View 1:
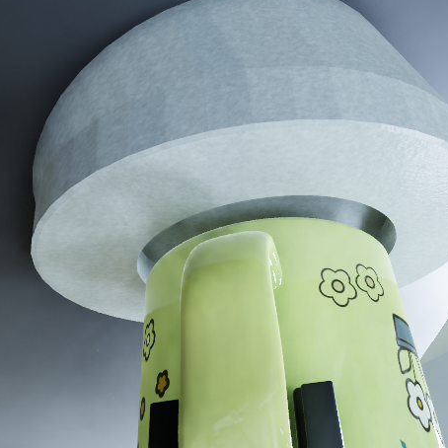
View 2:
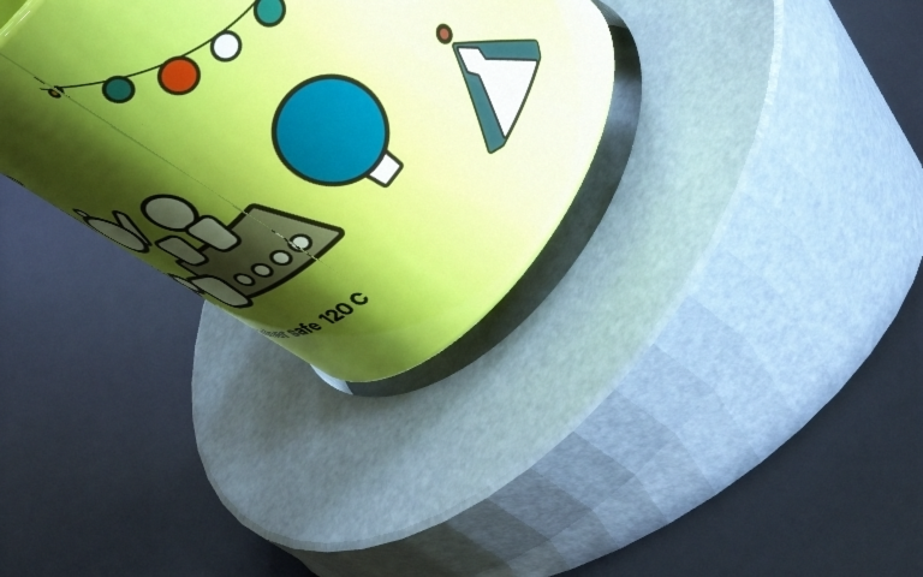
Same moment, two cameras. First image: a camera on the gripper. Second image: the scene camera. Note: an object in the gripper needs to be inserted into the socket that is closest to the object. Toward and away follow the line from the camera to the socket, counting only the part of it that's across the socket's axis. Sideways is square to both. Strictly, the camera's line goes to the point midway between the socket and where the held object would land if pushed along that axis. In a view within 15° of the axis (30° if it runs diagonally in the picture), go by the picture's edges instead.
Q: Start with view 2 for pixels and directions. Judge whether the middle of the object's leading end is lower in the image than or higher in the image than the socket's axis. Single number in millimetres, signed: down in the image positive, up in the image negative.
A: 0
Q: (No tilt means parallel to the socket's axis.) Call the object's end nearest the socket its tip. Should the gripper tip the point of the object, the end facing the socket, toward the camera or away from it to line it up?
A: Away from it
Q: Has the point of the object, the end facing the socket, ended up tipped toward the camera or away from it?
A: Toward the camera
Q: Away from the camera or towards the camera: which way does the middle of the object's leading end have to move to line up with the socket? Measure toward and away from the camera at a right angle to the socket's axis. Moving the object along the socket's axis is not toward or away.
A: Away
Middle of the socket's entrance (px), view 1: [268, 262]
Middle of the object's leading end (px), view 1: [268, 282]
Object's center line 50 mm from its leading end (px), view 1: [286, 437]
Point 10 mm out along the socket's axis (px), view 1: [272, 289]
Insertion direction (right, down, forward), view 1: [-0.12, -0.87, 0.48]
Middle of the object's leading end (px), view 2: [455, 185]
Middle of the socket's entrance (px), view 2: [460, 189]
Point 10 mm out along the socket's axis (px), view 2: [423, 161]
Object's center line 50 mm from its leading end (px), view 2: [244, 36]
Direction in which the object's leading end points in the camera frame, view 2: [0.73, 0.50, 0.47]
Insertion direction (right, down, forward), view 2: [0.68, 0.49, 0.55]
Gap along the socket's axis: 5 mm
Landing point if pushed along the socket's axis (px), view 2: [473, 199]
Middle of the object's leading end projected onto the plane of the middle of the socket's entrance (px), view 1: [267, 269]
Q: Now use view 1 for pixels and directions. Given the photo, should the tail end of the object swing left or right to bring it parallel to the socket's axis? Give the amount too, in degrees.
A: Right, 1°
